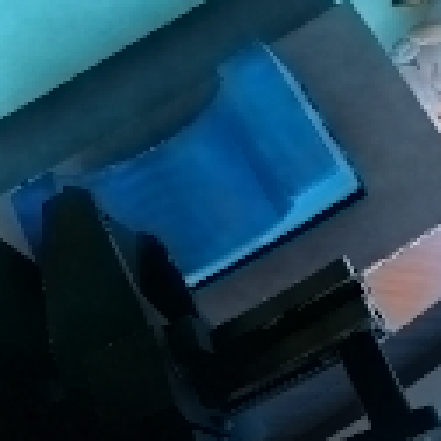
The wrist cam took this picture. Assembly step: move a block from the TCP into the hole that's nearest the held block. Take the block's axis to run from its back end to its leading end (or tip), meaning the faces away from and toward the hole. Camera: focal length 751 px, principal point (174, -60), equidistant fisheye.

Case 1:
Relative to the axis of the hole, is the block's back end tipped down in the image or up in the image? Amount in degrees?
2° down

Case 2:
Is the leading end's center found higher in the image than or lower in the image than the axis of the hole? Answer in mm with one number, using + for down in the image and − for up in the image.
0.0

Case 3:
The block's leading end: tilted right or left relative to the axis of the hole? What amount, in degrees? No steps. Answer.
6° right

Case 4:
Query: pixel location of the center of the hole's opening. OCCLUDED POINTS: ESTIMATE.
(213, 204)

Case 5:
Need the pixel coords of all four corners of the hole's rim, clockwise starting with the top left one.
(68, 207), (298, 78), (369, 193), (124, 326)

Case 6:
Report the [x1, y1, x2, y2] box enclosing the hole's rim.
[68, 78, 369, 326]

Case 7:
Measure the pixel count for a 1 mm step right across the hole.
4.4

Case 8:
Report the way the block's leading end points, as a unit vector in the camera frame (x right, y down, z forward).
[0.34, 0.42, 0.84]

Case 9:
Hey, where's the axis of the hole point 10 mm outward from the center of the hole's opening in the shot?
(204, 197)

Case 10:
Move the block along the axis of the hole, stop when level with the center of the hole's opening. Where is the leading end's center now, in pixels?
(214, 204)

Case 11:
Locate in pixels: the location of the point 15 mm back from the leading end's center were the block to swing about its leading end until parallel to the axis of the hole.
(195, 191)
